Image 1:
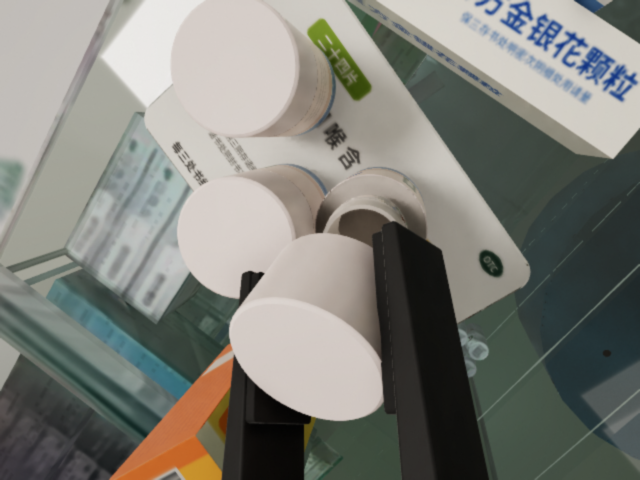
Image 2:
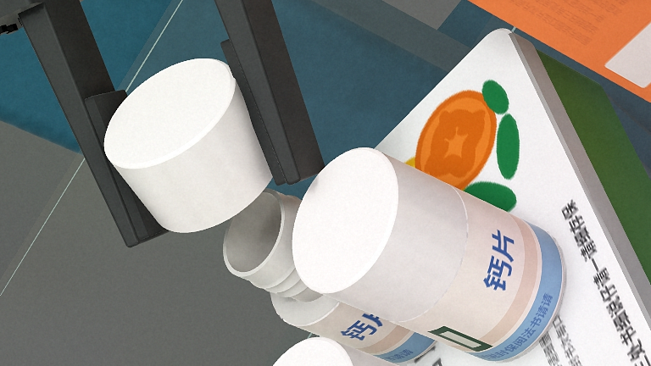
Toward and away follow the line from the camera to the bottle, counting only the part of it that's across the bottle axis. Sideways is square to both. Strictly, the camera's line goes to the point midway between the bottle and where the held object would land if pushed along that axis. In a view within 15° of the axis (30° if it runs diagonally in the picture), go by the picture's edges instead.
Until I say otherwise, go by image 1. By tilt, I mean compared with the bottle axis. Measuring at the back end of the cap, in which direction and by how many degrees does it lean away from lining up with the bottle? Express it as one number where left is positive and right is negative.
+2°

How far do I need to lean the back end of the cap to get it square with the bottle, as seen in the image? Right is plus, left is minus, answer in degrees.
2°

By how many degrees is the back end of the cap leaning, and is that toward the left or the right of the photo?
2°, toward the left.

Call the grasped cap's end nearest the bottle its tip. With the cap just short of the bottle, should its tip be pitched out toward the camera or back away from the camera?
Back away from the camera

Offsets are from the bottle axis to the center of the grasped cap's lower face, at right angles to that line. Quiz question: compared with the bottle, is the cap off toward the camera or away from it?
Away from it

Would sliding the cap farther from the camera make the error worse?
Yes

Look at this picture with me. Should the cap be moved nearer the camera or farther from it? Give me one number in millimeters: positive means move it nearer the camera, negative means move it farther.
+10 mm
